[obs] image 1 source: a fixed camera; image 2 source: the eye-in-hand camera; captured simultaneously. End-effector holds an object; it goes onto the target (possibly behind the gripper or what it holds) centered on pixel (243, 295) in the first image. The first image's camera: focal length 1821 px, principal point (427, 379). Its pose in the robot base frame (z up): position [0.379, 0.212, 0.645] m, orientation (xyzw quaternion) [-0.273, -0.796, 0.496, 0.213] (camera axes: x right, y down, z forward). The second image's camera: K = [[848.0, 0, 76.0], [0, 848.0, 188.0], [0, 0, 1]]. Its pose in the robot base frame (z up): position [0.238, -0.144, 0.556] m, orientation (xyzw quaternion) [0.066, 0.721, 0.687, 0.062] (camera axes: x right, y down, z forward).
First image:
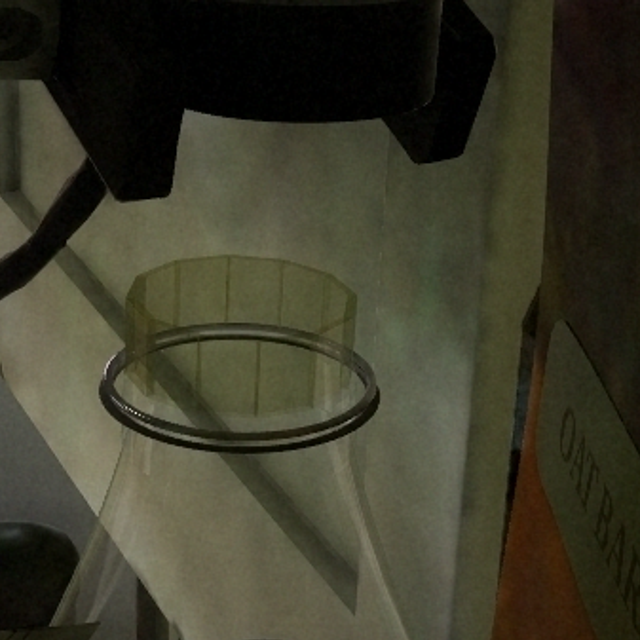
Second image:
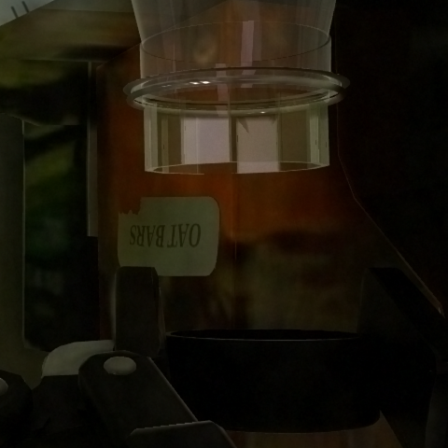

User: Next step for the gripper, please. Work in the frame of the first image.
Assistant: Tilt the object's tail end 3° towards the camera, pivoting on its leading end. Move the object 6.2 mm left. Then push it straight on.
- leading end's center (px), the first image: (294, 92)
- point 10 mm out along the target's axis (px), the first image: (245, 229)
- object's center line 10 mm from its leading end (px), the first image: (296, 19)
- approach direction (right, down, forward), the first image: [-0.07, 0.91, 0.42]
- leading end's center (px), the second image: (263, 332)
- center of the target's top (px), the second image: (234, 169)
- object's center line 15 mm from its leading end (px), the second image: (266, 414)
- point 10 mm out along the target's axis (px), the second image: (235, 223)
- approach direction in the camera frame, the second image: [0.00, -1.00, 0.05]
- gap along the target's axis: 30.2 mm
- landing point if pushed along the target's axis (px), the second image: (261, 170)
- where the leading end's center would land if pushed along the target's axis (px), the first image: (286, 296)
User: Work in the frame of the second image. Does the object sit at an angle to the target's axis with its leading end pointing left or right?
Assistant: left
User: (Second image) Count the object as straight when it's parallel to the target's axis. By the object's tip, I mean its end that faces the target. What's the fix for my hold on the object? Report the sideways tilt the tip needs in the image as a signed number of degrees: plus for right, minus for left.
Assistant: 2°
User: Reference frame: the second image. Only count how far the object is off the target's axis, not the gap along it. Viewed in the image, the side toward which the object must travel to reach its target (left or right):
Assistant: Left
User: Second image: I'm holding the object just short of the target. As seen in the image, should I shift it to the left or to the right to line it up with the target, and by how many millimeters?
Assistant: To the left, 5.0 mm
